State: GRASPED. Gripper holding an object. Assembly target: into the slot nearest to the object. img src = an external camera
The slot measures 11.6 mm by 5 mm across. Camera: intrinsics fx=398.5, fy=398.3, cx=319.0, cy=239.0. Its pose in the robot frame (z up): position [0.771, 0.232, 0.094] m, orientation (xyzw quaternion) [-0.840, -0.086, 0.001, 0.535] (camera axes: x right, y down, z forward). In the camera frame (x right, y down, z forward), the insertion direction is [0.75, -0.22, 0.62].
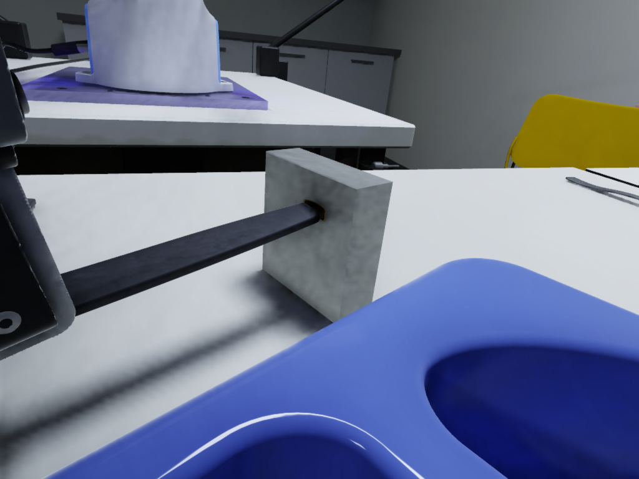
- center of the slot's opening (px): (314,209)
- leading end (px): (313,211)
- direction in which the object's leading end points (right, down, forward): [0.72, -0.29, 0.63]
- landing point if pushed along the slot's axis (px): (314,210)

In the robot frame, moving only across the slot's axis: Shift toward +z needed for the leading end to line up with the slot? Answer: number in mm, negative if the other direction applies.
0.4

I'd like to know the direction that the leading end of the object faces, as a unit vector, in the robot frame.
[0.61, 0.79, 0.05]

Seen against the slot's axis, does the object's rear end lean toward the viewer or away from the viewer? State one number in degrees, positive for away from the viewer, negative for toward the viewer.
-1

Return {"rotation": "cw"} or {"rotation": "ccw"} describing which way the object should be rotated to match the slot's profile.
{"rotation": "ccw"}

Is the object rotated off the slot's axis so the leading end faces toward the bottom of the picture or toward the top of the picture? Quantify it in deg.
4° up

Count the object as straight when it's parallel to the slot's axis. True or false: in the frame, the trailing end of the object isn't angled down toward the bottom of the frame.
False

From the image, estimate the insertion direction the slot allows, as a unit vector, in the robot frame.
[0.65, 0.76, 0.00]
